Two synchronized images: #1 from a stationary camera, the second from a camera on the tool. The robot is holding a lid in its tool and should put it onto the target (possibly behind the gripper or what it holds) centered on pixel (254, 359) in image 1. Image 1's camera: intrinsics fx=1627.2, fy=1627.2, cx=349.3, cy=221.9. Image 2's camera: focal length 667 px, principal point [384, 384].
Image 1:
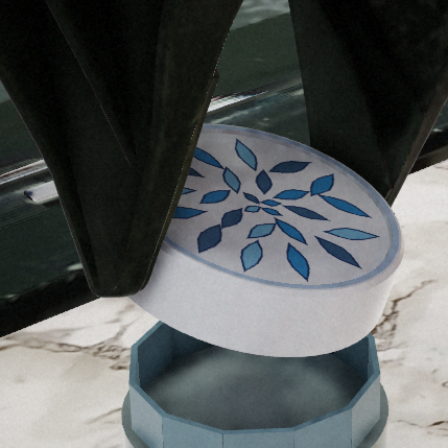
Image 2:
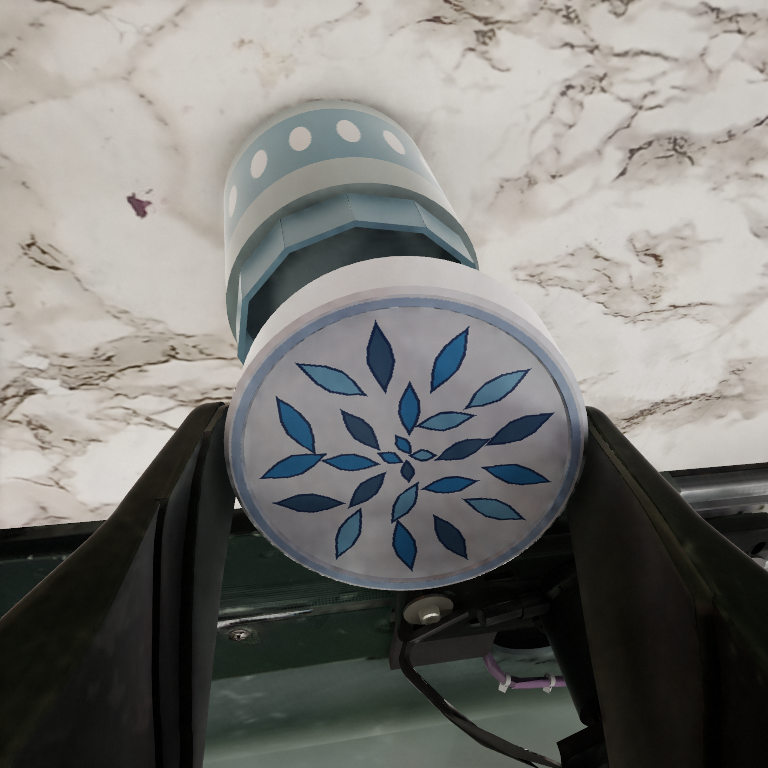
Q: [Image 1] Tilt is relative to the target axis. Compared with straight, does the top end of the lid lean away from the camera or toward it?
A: toward
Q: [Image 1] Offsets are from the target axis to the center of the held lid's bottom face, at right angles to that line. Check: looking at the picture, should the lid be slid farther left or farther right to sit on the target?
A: Farther right
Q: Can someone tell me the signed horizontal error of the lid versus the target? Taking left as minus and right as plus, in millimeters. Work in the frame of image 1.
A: -2.1 mm
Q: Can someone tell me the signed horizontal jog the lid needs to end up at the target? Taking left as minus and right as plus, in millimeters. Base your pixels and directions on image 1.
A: +2.1 mm
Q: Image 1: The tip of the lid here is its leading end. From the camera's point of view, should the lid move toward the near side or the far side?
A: Toward the far side.
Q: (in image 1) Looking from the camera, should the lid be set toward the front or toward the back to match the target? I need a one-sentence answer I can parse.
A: It should be set toward the back.
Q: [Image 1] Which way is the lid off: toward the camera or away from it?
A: Toward the camera, 2.3 mm.
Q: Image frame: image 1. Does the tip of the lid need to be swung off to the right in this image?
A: Yes.
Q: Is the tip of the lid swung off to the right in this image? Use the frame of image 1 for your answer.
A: No.
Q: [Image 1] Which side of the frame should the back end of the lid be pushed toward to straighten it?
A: Left
